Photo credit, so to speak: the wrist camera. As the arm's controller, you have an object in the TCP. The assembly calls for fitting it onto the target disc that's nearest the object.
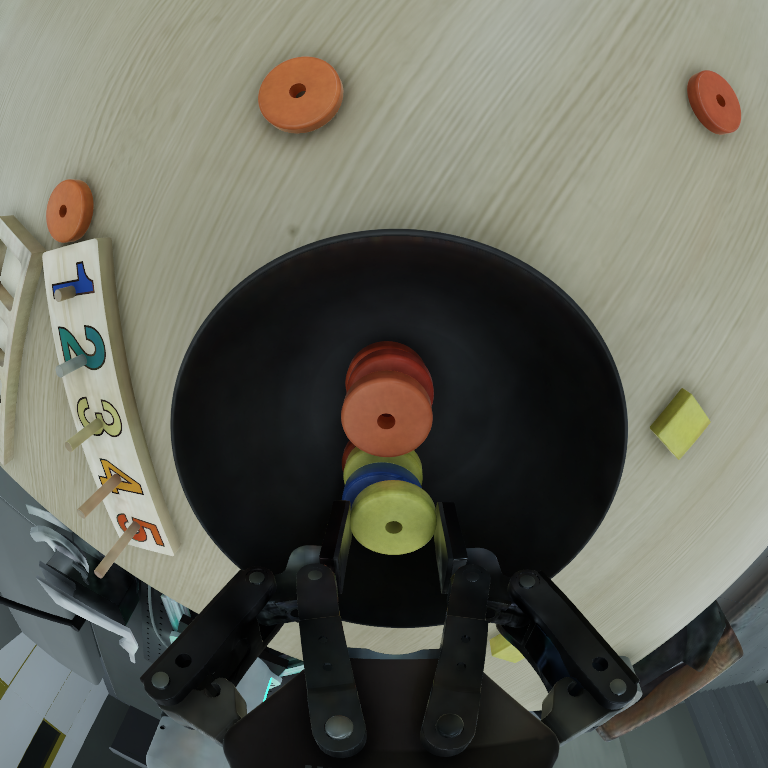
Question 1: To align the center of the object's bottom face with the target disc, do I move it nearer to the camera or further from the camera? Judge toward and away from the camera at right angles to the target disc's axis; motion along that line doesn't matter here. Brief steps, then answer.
Leading end at (393, 511), target disc at (382, 507)
Gap along the axis ≈ 5.0 mm
Pushed straight on, it lands at (393, 504)
Its miss has a component of 3.1 px nearer to the camera
Scale that way ≈ 1.67 px/mm
Offset = 3.1 / 1.67 = 1.9 mm
Answer: Further
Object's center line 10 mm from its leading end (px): (393, 526)
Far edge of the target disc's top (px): (380, 536)
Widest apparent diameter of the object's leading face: 83 px
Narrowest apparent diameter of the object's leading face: 62 px
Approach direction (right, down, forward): [0.06, -0.36, 0.93]
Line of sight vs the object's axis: 40°
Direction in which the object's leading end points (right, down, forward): [0.03, -0.35, 0.94]
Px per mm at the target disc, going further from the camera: 1.7
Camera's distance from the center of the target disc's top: 17.7 cm
